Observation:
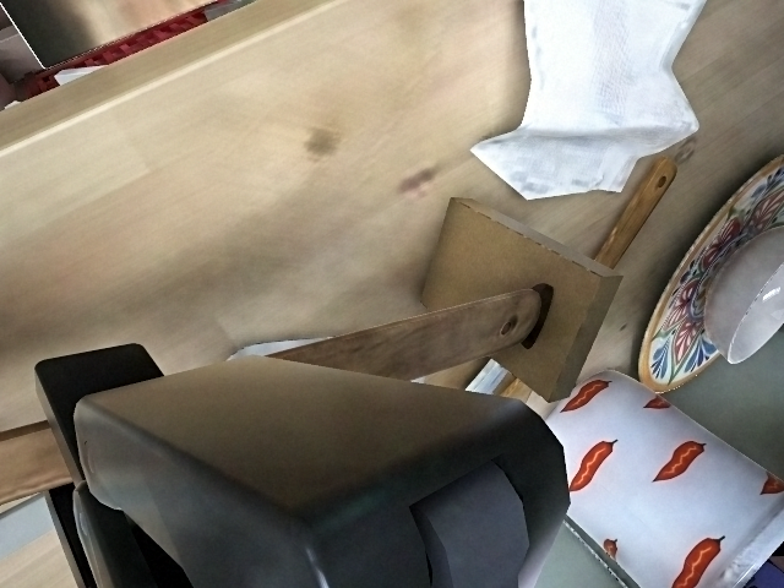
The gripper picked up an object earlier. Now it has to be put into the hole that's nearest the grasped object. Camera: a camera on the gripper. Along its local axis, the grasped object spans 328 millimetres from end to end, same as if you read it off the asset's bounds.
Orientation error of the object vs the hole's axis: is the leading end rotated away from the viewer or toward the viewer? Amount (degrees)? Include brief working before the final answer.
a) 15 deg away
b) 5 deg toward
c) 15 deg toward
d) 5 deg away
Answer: If it were straight, the object would be seen about 39° from end-on
It's seen about 34° from end-on
Its tail end leans 39 - 34 = 5° toward the viewer, so its leading end points away from the viewer
Answer: d

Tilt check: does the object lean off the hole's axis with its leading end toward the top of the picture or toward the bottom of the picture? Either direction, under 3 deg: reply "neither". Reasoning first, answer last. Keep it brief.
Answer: Leading end at [528, 313]
50 mm back along its center line: [456, 333]
If it were straight, that would be at [445, 324]
The difference has a component of 10.3 px toward the bottom of the picture
At about 2.63 px/mm, that's 10.3 / 2.63 = 3.9 mm
Its tail end leans asin(3.9 / 50) = 4° that way, so its leading end points toward the top of the picture
Answer: Up

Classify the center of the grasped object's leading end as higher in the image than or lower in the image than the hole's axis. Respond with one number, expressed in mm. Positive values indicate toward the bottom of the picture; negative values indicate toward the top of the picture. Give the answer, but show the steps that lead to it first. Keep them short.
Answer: Leading end at [528, 313], hole at [532, 314]
Gap along the axis ≈ 2.9 mm
Pushed straight in, it lands at [533, 312]
Its miss has a component of 1.2 px toward the top of the picture
Scale that way ≈ 2.25 px/mm
Offset = 1.2 / 2.25 = 0.5 mm
Answer: -0.5

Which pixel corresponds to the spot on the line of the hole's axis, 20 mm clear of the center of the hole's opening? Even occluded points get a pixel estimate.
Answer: [502, 318]
